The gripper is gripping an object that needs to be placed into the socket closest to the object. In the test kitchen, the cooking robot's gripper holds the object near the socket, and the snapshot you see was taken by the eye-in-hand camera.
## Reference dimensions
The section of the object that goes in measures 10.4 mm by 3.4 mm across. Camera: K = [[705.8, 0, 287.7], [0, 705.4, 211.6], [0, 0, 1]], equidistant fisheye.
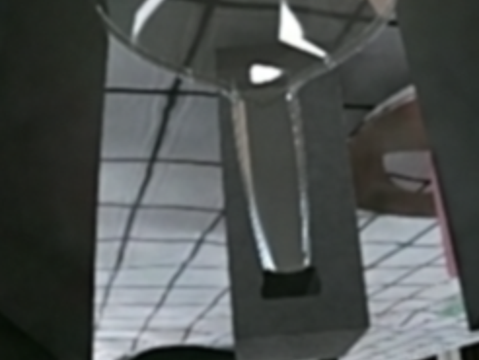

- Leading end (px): (287, 266)
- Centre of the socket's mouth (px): (290, 282)
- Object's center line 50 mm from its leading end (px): (276, 184)
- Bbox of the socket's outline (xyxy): [260, 266, 321, 299]
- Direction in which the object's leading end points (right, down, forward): [0.03, 0.34, 0.94]
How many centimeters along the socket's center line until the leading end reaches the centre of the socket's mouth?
Can't tell exactly from nearly end-on: roughly 0.00 to 1.50 cm. A side view would help.
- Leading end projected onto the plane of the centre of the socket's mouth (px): (286, 270)
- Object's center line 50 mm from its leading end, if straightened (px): (302, 186)
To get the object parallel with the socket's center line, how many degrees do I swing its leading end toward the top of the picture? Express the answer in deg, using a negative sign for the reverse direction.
0
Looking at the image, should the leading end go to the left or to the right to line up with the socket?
Right
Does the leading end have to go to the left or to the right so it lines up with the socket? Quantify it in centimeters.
Right, 0.09 cm
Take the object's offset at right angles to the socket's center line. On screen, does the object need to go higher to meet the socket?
No
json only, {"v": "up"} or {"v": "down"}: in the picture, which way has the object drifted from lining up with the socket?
{"v": "up"}
